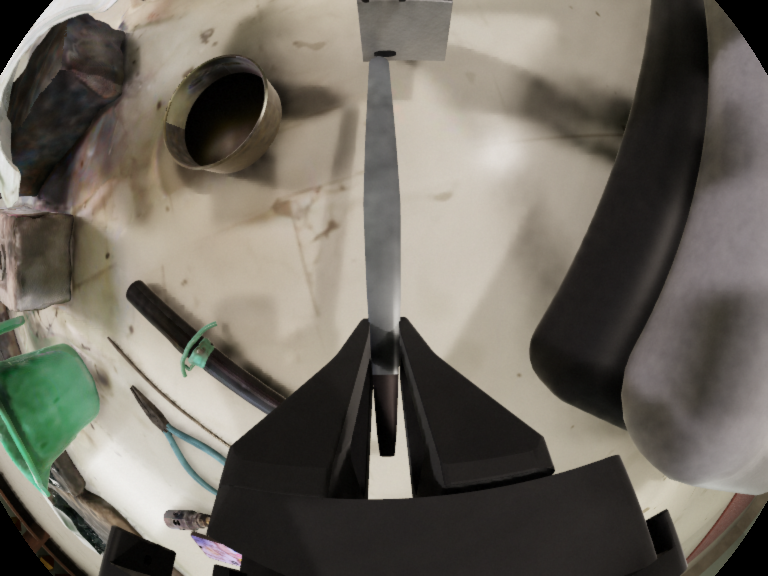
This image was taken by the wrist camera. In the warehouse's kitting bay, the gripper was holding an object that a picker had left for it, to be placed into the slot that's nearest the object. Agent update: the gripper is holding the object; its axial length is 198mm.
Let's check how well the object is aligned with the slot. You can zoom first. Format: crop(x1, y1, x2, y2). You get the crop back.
crop(320, 20, 420, 120)
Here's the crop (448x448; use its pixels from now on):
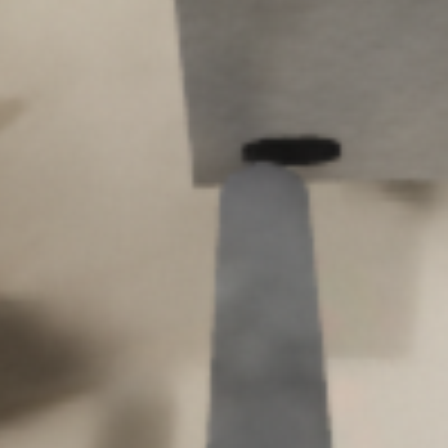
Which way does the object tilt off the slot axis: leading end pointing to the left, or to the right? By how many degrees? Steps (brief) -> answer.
Leading end at (263, 172)
30 mm back along its center line: (267, 310)
If it were straight, that would be at (268, 302)
The difference has a component of 2.2 px to the left
At about 8.57 px/mm, that's 2.2 / 8.57 = 0.3 mm
Its tail end leans asin(0.3 / 30) = 1° that way, so its leading end points to the right
Answer: right, 1 degree
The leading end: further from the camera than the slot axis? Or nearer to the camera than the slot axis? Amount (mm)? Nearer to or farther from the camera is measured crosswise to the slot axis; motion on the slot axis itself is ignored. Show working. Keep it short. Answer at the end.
Leading end at (263, 172), slot at (291, 151)
Gap along the axis ≈ 1.0 mm
Pushed straight in, it lands at (263, 168)
Its miss has a component of 15.7 px further from the camera
Scale that way ≈ 5.89 px/mm
Offset = 15.7 / 5.89 = 2.7 mm
Answer: further, 2.7 mm
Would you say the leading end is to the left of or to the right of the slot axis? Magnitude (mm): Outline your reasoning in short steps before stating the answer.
Leading end at (263, 172), slot at (291, 151)
Gap along the axis ≈ 1.0 mm
Pushed straight in, it lands at (263, 168)
Its miss has a component of 29.1 px to the left
Scale that way ≈ 7.71 px/mm
Offset = 29.1 / 7.71 = 3.8 mm
Answer: left, 3.8 mm
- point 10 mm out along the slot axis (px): (294, 190)
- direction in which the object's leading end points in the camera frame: [-0.02, -0.98, 0.19]
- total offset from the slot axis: 4.6 mm
